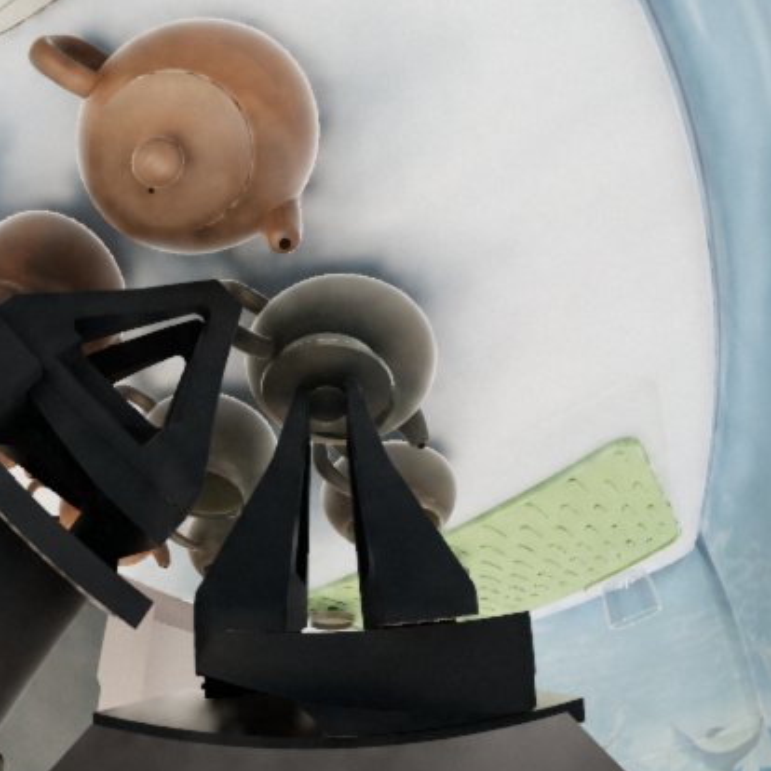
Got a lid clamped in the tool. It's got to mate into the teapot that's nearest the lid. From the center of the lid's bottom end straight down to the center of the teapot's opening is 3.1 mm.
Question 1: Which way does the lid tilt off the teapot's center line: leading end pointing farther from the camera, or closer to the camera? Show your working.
Leading end at [327, 371]
20 mm back along its center line: [327, 415]
If it were straight, that would be at [327, 411]
The difference has a component of 3.8 px farther from the camera
At about 2.17 px/mm, that's 3.8 / 2.17 = 1.8 mm
Its back end leans asin(1.8 / 20) = 5° that way, so its leading end points closer to the camera
Final answer: Closer
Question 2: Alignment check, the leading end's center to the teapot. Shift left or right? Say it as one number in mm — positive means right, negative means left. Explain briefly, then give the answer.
Leading end at [327, 371], teapot at [341, 404]
Gap along the axis ≈ 3.1 mm
Pushed straight in, it lands at [327, 365]
Its miss has a component of 13.7 px left
Scale that way ≈ 2.69 px/mm
Offset = 13.7 / 2.69 = 5.1 mm
Final answer: 5.1
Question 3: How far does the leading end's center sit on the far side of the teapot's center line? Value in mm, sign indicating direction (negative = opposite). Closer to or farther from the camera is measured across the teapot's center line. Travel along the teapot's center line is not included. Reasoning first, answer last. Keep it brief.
Leading end at [327, 371], teapot at [341, 404]
Gap along the axis ≈ 3.1 mm
Pushed straight in, it lands at [327, 365]
Its miss has a component of 39.8 px closer to the camera
Scale that way ≈ 1.98 px/mm
Offset = 39.8 / 1.98 = 20.1 mm
Final answer: -20.1
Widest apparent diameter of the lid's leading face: 103 px
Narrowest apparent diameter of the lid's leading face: 72 px
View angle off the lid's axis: 46°
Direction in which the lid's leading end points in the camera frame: [-0.03, -0.76, 0.65]
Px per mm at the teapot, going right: 2.6
